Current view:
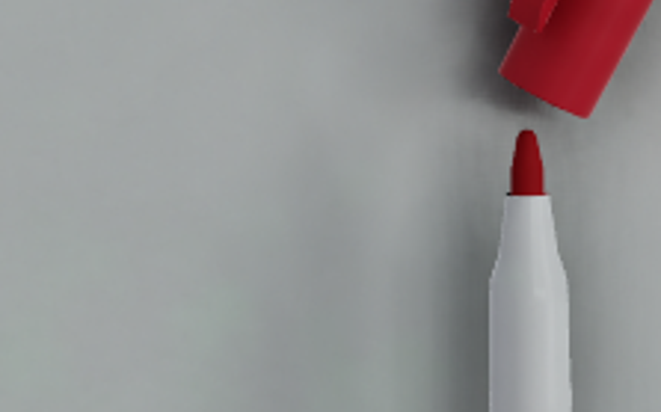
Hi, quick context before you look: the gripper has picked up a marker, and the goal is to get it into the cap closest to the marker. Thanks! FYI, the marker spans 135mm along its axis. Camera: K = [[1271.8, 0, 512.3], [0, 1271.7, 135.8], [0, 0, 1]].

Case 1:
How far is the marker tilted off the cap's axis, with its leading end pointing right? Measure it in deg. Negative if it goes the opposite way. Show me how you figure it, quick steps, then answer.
Leading end at [526, 128]
20 mm back along its center line: [529, 322]
If it were straight, that would be at [437, 300]
The difference has a component of 91.2 px right
At about 9.71 px/mm, that's 91.2 / 9.71 = 9.4 mm
Its tail end leans asin(9.4 / 20) = 28° that way, so its leading end points left
Answer: -28
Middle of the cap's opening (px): [543, 96]
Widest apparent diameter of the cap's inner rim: 88 px
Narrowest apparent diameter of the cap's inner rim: 7 px
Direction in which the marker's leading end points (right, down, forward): [-0.01, -0.99, -0.10]
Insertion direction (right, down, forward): [0.46, -0.88, -0.12]
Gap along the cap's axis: 3.2 mm
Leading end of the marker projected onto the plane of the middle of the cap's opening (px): [541, 100]
